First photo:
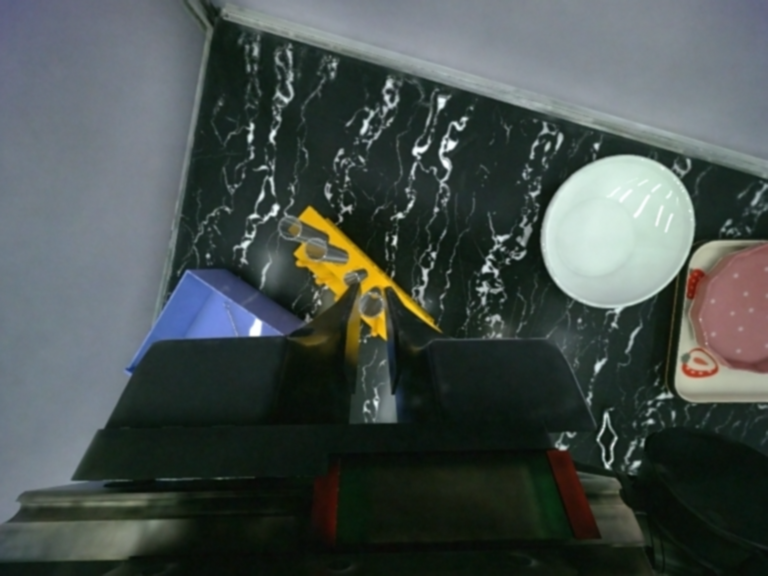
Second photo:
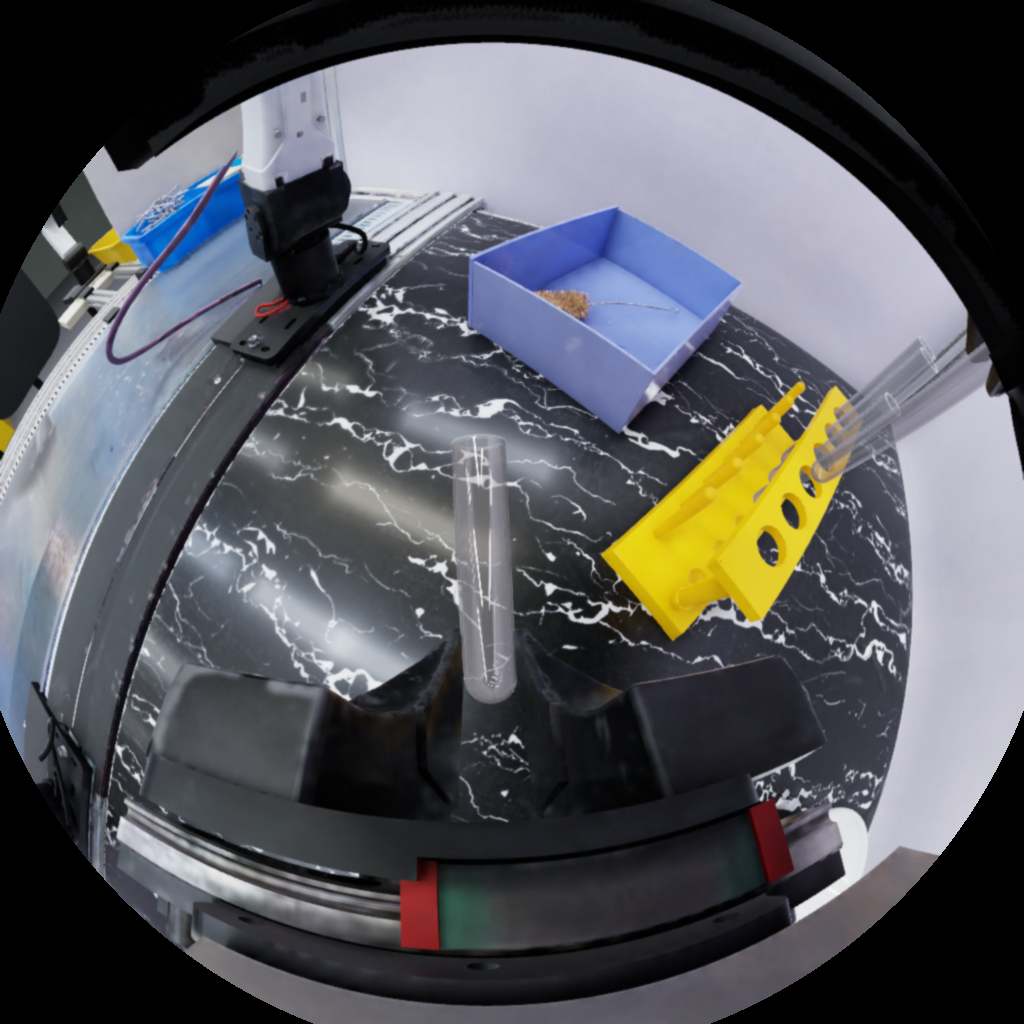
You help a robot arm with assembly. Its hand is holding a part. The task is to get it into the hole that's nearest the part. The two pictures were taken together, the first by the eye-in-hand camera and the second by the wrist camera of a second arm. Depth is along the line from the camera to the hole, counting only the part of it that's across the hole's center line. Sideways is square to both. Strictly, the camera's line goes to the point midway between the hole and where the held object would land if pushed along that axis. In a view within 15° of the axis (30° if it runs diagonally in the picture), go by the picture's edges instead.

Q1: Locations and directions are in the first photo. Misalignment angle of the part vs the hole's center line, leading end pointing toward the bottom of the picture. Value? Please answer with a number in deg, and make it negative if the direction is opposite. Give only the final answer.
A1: 4
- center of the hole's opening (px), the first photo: [378, 293]
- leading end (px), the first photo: [375, 292]
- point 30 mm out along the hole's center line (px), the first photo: [377, 297]
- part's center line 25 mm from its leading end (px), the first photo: [375, 293]
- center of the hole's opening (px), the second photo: [811, 481]
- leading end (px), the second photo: [813, 475]
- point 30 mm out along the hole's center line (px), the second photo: [844, 459]
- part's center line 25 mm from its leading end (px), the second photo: [842, 458]
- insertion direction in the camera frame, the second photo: [-0.09, 0.36, 0.93]
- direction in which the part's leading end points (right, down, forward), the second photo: [-0.16, 0.32, 0.93]
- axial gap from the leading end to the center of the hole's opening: 1.7 mm
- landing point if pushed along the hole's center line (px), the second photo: [811, 476]
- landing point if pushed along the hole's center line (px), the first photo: [375, 292]
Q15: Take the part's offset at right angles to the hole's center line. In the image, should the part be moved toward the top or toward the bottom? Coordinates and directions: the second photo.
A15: Bottom
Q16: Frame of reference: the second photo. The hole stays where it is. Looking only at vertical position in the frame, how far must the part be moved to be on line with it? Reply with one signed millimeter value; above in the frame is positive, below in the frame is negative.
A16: -2.3 mm
